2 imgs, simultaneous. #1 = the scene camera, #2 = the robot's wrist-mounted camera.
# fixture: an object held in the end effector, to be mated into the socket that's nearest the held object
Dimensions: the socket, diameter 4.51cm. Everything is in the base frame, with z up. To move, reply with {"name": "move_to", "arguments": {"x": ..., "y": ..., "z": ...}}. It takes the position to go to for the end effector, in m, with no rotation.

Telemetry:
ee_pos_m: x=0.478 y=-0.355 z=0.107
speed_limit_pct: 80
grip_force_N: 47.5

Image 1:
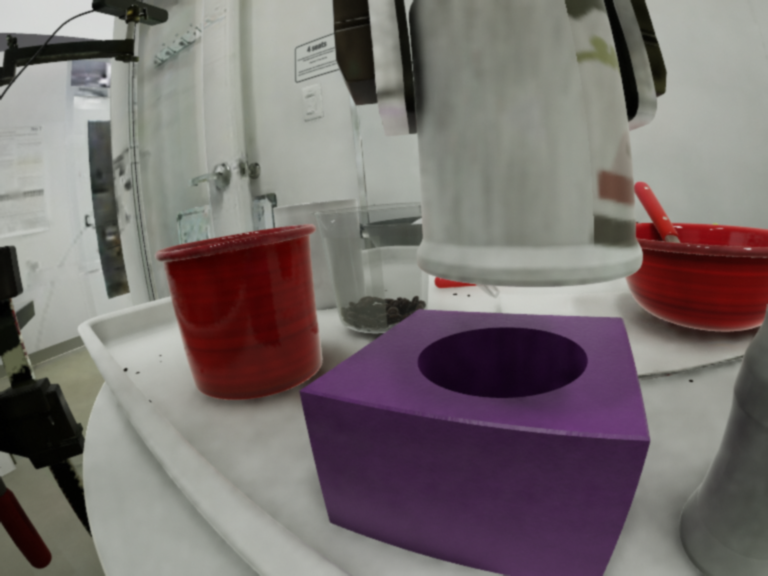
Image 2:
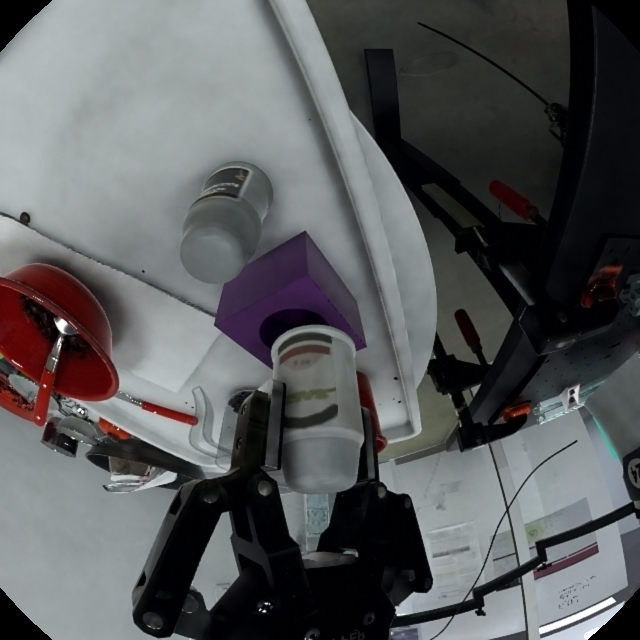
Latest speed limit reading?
80%
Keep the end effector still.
{"name": "move_to", "arguments": {"x": 0.478, "y": -0.355, "z": 0.107}}
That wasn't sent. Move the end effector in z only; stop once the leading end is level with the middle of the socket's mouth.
{"name": "move_to", "arguments": {"x": 0.478, "y": -0.355, "z": 0.079}}
